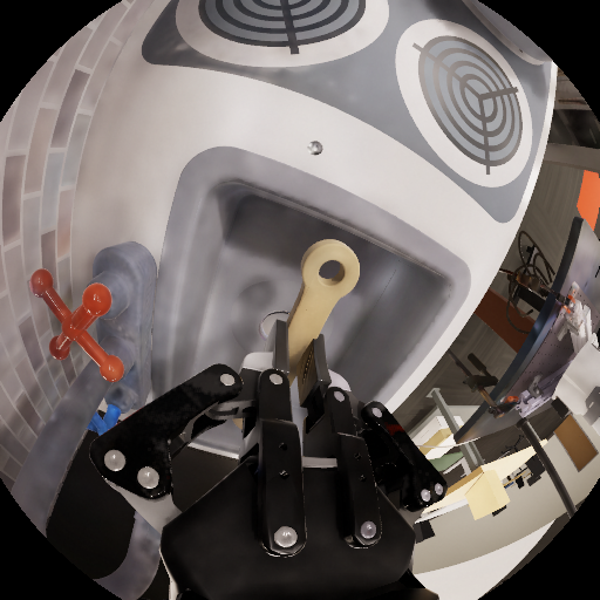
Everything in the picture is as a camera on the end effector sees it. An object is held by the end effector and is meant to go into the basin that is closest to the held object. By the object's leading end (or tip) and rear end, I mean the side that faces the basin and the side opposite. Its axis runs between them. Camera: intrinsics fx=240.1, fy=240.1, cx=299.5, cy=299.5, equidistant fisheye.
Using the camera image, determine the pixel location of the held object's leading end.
[283, 361]
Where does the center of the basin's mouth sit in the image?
[281, 384]
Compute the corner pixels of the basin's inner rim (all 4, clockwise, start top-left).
[209, 167], [461, 284], [314, 461], [166, 428]
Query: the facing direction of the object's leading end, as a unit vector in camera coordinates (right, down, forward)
[-0.05, -0.45, 0.89]
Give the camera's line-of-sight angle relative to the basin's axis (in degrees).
47
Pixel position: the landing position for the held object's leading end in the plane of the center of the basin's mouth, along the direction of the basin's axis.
[283, 357]
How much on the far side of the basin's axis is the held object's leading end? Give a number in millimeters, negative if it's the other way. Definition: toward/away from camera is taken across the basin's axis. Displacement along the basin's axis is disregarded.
-24.8
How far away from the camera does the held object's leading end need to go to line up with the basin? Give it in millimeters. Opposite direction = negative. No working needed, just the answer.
24.8
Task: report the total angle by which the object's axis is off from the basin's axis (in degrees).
1
